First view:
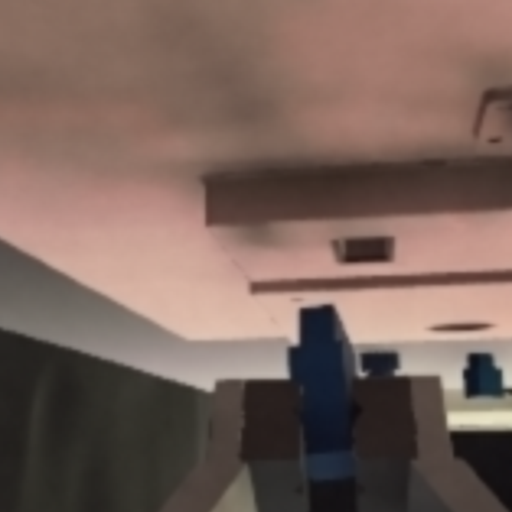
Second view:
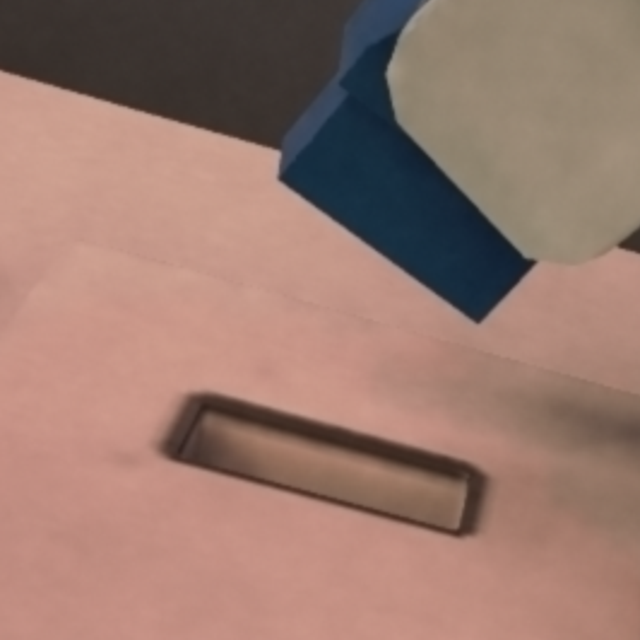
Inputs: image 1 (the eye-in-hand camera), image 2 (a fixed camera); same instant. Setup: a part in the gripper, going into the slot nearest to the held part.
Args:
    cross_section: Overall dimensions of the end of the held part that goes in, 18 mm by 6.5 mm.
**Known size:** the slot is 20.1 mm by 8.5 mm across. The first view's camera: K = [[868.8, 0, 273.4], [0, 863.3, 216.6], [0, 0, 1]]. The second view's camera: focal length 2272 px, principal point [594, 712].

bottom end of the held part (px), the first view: [328, 333]
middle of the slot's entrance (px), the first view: [364, 251]
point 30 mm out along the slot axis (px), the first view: [373, 417]
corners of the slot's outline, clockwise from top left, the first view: [339, 240], [388, 237], [387, 261], [343, 263]
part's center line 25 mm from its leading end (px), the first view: [332, 461]
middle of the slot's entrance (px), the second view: [328, 464]
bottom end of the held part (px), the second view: [382, 232]
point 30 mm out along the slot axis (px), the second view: [421, 60]
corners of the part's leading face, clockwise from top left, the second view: [281, 136], [478, 280], [480, 326], [277, 180]
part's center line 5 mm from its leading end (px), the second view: [426, 182]
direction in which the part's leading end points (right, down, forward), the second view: [-0.66, 0.59, 0.46]
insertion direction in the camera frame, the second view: [-0.26, 0.80, 0.55]
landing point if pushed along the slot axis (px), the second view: [339, 417]
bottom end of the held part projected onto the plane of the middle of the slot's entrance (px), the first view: [325, 253]
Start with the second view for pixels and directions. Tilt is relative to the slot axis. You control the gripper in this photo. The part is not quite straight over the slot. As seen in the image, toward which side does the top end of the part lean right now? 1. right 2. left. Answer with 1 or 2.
1
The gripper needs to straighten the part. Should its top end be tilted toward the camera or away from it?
away
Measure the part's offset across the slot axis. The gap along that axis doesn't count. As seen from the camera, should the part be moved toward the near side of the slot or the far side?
near
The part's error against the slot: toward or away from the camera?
Away
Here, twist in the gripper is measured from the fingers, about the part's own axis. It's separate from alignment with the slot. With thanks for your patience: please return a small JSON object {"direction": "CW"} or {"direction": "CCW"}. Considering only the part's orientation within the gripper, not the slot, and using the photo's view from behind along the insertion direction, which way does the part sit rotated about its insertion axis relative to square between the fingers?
{"direction": "CCW"}
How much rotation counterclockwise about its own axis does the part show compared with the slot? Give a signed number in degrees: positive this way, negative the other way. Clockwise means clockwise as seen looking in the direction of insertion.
10
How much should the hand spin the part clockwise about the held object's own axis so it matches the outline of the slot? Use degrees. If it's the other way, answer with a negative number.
10
